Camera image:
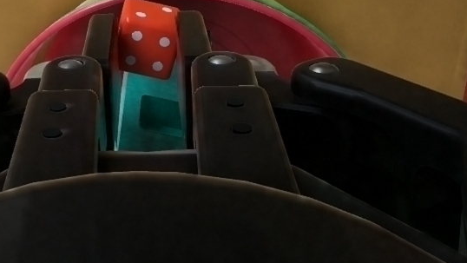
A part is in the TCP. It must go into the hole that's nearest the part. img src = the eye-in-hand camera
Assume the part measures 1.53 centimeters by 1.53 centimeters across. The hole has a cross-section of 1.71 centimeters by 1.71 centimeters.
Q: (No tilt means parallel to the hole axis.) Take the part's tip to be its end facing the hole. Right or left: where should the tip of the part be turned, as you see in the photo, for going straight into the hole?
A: right

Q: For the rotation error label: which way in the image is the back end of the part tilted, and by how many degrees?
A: Right, 1.8°

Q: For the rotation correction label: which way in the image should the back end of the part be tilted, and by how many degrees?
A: Left, 1.8°

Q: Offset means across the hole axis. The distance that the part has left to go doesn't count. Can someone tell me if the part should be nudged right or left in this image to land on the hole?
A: It should be nudged right.

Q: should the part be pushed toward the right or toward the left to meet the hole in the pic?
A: toward the right

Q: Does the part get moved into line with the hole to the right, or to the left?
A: right

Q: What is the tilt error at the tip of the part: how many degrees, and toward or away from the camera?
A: 2.7° toward the camera

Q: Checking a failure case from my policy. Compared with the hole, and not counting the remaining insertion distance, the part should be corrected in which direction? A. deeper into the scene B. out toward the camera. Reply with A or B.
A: A

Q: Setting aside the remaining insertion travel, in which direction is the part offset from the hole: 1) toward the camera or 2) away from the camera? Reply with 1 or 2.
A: 1

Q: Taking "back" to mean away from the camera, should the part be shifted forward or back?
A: back
